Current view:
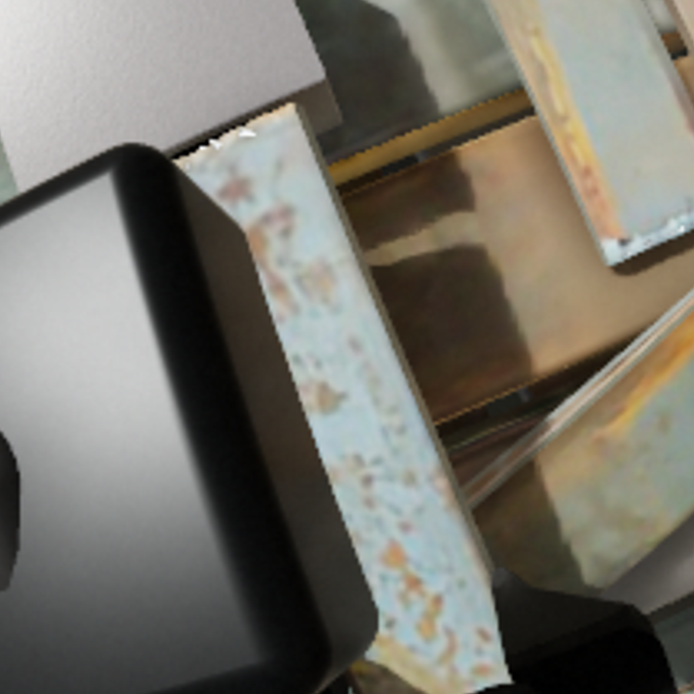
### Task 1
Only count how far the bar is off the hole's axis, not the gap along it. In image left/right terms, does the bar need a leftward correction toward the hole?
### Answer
Yes
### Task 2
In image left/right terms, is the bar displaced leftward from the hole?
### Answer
No
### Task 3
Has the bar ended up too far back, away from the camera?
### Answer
No
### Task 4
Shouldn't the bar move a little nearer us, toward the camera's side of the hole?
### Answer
No
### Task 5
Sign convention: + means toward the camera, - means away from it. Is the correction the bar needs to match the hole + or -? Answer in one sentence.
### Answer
The correction is -.
